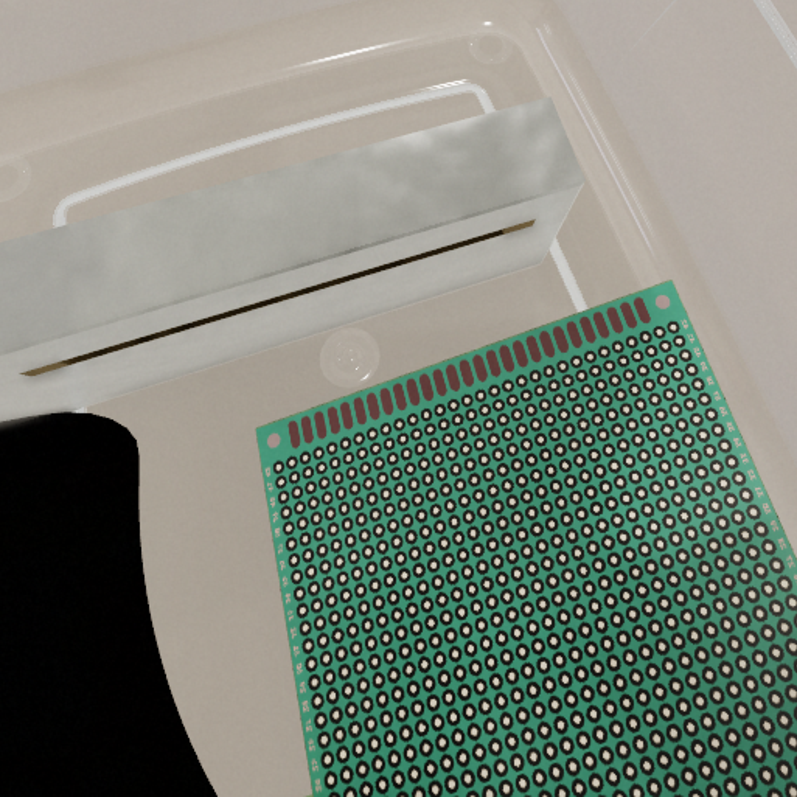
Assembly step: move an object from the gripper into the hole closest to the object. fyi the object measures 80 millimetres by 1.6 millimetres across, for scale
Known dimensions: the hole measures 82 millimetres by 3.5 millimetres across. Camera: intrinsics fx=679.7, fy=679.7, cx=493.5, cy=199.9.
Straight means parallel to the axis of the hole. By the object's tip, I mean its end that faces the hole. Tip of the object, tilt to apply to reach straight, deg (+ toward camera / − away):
5°
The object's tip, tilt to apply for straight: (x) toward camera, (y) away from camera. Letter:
x
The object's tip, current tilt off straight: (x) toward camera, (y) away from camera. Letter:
y
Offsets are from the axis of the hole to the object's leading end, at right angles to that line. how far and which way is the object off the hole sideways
25.5 mm right
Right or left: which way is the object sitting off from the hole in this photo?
right
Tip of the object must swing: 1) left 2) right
1
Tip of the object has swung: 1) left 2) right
2
